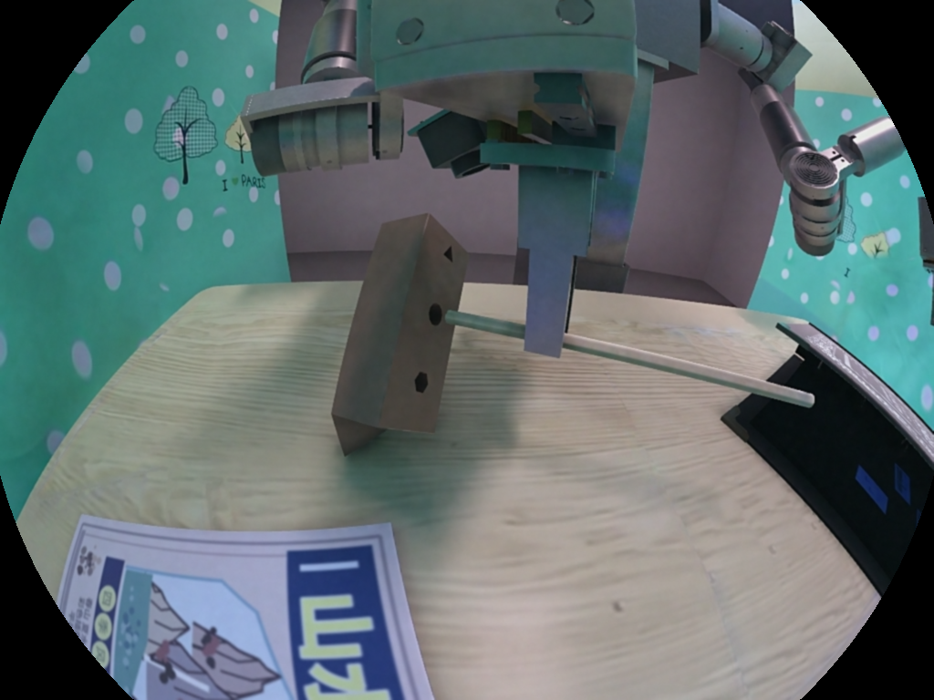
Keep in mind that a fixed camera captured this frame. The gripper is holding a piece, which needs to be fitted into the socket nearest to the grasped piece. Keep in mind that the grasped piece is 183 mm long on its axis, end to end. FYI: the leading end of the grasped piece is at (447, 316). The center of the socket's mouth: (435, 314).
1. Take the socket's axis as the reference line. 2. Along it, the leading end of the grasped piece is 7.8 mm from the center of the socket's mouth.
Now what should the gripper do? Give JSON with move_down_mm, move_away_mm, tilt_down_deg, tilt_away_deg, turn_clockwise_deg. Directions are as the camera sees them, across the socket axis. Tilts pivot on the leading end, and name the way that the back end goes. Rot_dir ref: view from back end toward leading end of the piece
{"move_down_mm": -1.0, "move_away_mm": 1.7, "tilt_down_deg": -10, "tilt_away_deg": -8, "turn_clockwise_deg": 0}
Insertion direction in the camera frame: [-0.87, -0.06, 0.49]
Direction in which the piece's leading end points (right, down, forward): [-0.91, -0.21, 0.34]
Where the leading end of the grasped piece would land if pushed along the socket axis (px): (433, 316)
